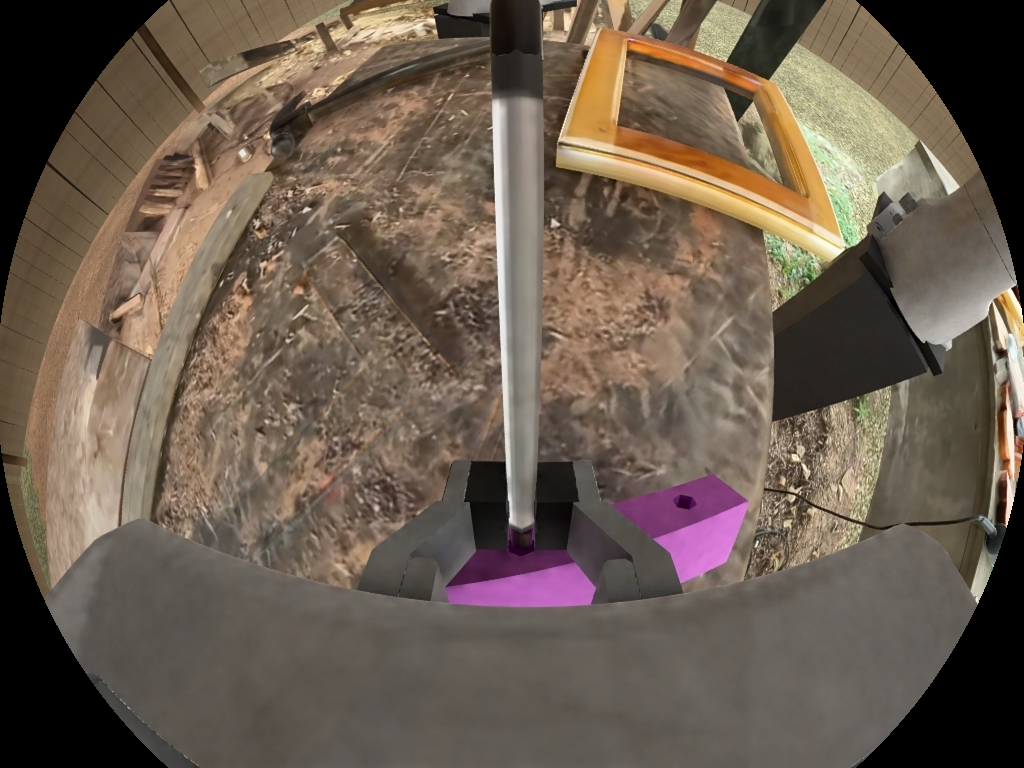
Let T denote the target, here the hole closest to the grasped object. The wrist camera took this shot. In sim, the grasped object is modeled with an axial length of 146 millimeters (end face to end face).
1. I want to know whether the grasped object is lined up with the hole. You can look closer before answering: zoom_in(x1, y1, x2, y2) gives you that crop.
zoom_in(440, 440, 580, 580)
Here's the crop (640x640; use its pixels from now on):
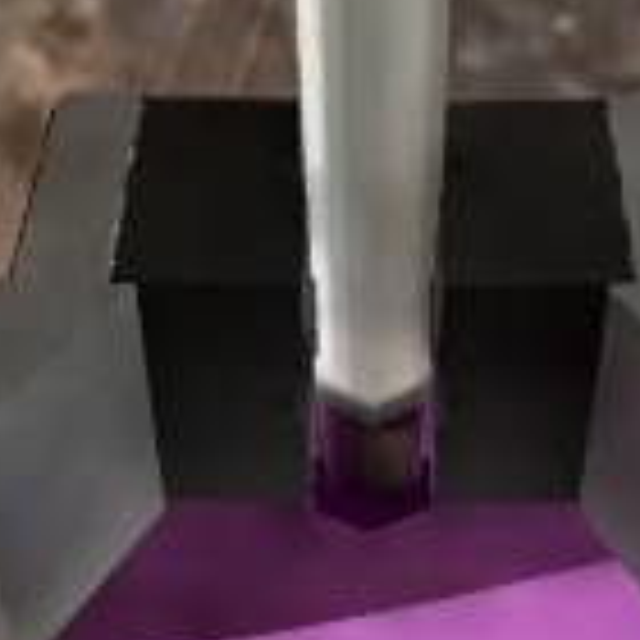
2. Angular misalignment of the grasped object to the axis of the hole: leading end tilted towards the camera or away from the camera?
away
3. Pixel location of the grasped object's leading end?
x=374, y=466
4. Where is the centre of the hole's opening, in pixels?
x=370, y=482
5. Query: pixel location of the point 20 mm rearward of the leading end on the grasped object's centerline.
x=374, y=312
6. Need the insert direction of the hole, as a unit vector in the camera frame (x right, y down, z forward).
[0.04, 0.95, 0.31]
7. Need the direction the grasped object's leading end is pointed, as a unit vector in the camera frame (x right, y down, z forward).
[0.02, 0.81, 0.58]
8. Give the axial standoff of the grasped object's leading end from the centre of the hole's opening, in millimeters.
1
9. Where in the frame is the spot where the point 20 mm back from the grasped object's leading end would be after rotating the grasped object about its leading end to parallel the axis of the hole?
x=365, y=244
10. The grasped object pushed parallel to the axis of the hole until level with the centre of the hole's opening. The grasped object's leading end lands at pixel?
x=374, y=480
